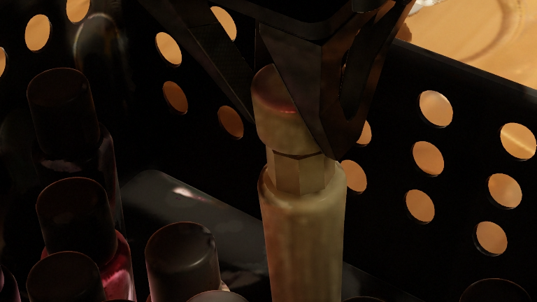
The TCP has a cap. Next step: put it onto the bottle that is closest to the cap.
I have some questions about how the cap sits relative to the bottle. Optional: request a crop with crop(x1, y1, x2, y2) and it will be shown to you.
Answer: crop(230, 80, 380, 230)
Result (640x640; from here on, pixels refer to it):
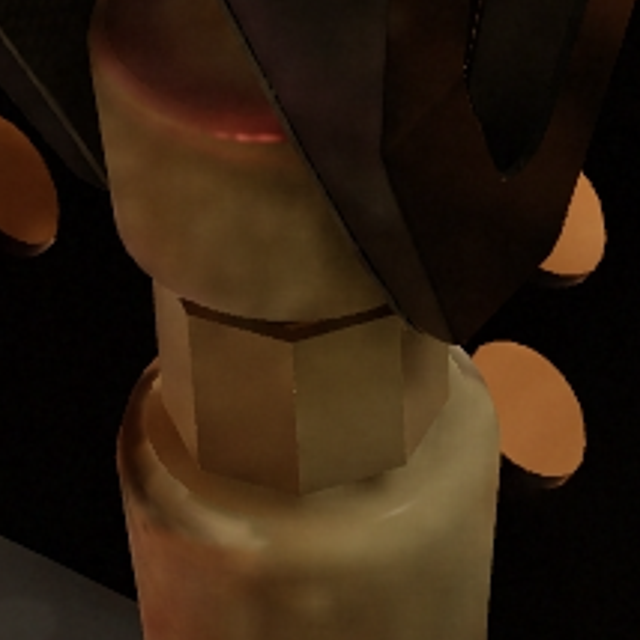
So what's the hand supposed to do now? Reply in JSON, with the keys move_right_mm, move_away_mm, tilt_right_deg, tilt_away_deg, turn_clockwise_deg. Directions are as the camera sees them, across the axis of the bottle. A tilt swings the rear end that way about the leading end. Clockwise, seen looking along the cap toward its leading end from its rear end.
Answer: {"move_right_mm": -0.2, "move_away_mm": 0.2, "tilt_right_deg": 2, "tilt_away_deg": 2, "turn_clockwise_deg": 0}
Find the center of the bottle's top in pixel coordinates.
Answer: (297, 244)
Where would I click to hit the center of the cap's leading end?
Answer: (297, 209)
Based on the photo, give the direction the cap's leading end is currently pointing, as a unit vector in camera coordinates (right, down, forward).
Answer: [0.09, 0.72, 0.69]
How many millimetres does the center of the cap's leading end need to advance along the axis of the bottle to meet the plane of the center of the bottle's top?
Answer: 3.8 mm
